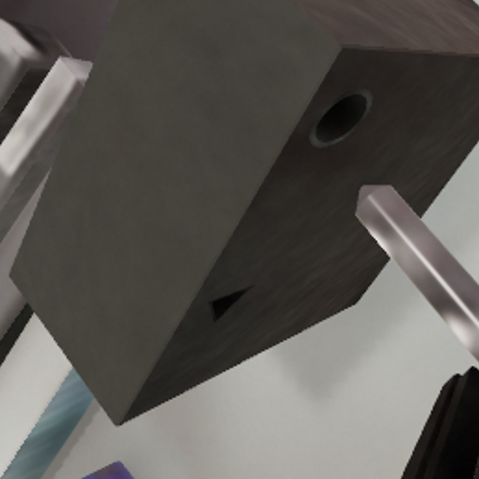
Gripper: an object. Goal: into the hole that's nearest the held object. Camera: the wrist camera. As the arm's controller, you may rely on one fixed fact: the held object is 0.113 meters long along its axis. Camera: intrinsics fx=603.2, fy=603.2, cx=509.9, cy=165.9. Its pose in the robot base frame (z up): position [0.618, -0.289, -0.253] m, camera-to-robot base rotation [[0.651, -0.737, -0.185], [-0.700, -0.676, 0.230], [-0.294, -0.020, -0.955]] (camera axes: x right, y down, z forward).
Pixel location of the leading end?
(362, 187)
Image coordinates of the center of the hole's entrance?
(341, 118)
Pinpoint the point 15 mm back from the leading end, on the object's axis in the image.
(416, 249)
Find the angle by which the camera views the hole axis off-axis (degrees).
63
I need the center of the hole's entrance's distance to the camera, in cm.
11.3 cm
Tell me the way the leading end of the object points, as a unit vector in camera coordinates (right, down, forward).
[-0.67, -0.70, 0.24]
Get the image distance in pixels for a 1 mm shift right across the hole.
5.6
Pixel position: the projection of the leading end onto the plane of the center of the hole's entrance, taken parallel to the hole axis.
(320, 143)
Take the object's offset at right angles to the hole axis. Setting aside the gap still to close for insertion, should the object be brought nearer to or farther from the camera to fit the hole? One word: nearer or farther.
nearer
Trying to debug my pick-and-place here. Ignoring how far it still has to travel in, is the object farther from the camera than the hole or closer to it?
Farther
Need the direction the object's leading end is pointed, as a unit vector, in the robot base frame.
[0.03, 1.00, -0.02]
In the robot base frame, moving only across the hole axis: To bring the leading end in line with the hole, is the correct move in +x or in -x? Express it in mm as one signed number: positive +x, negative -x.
6
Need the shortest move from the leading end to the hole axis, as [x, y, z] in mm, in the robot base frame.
[6.1, 0.0, -0.3]
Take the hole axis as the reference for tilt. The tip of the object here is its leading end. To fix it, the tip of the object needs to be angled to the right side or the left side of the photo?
It needs to be angled to the left side.
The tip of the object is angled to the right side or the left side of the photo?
It is angled to the right side.
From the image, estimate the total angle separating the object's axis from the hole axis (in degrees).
2
